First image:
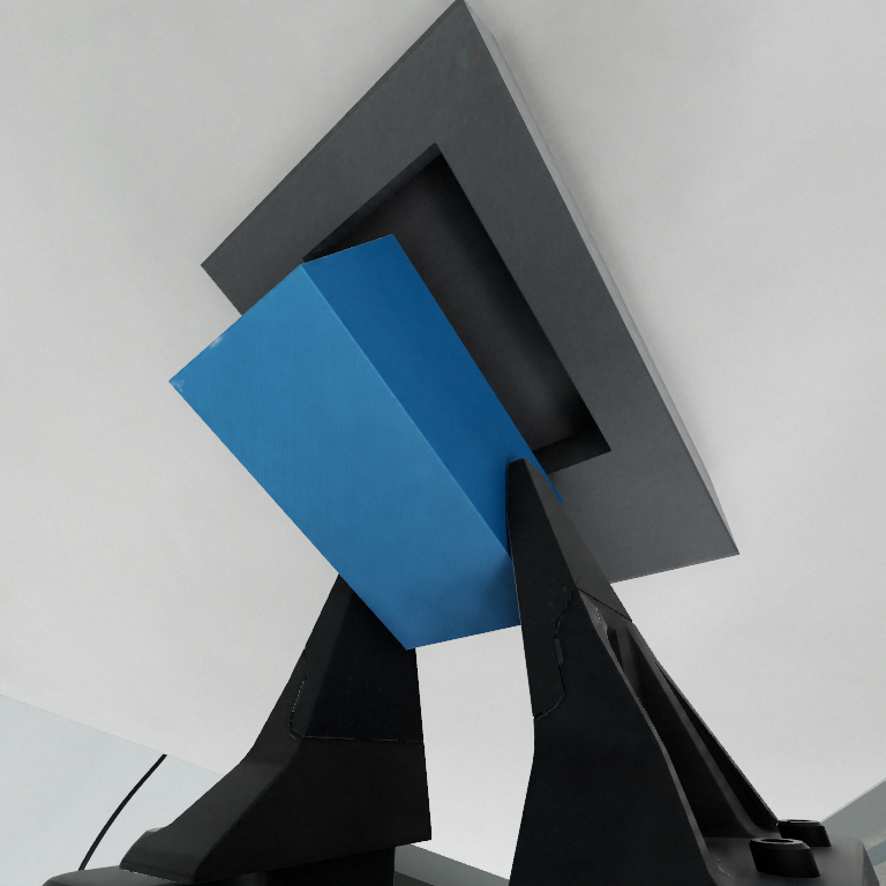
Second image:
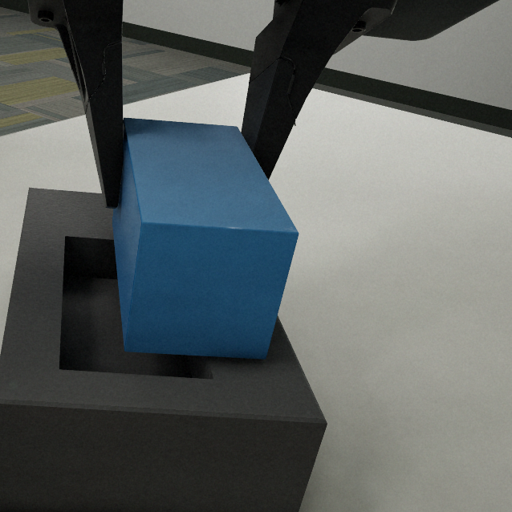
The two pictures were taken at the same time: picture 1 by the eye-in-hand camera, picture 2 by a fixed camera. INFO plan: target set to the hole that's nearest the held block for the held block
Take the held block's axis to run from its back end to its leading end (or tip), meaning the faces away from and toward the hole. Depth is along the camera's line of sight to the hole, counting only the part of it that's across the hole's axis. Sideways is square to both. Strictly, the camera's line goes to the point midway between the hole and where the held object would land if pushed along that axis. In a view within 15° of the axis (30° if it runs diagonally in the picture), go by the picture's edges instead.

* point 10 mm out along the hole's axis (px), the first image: [452, 373]
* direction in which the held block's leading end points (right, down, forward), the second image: [-0.09, 0.85, 0.52]
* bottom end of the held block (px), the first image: [425, 413]
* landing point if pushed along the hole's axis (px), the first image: [428, 408]
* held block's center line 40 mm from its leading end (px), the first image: [365, 503]
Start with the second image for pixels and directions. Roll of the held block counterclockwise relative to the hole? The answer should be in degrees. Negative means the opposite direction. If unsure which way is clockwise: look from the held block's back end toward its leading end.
0
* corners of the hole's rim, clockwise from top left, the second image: [65, 236], [177, 244], [213, 379], [59, 369]
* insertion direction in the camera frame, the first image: [0.25, -0.53, 0.81]
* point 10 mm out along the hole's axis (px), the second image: [131, 268]
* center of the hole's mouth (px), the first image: [461, 357]
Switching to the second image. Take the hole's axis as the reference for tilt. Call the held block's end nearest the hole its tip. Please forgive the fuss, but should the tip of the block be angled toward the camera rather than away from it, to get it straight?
Yes
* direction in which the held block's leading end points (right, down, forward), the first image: [0.26, -0.50, 0.83]
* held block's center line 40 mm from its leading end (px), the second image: [197, 166]
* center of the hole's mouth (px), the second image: [128, 296]
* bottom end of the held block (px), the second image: [178, 281]
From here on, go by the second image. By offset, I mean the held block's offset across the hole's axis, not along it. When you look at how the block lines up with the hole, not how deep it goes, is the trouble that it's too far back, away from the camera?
Yes
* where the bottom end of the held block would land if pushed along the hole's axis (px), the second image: [176, 288]
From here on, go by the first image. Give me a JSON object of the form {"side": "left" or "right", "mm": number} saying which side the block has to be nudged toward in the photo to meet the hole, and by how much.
{"side": "right", "mm": 1}
